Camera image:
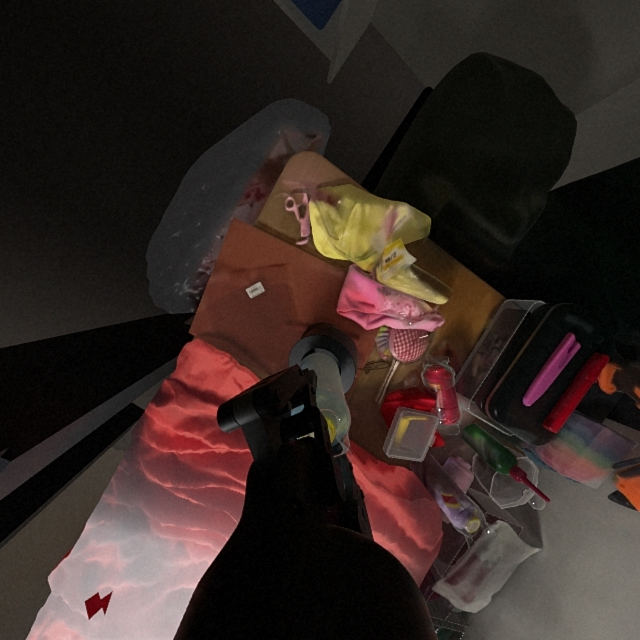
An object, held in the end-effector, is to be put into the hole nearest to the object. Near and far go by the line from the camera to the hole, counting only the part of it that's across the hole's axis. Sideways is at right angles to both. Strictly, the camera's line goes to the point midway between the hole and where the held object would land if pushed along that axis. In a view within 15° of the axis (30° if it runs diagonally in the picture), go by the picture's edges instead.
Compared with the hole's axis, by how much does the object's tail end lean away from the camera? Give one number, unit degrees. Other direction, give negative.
-14

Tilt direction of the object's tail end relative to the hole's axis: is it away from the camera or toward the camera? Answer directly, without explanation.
toward

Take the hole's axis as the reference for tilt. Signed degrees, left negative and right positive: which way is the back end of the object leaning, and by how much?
+12°

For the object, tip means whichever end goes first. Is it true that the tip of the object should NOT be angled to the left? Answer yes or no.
yes
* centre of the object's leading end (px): x=318, y=371
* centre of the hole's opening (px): x=320, y=368
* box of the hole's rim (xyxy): [300, 348, 341, 387]
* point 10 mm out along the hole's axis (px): x=318, y=371
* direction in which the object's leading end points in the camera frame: [-0.01, -0.13, 0.99]

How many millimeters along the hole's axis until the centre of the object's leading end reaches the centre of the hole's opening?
Unclear from this far: probably 0 to 15 mm. A closer look would settle it.
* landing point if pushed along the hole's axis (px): x=320, y=368
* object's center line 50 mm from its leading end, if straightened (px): x=304, y=392
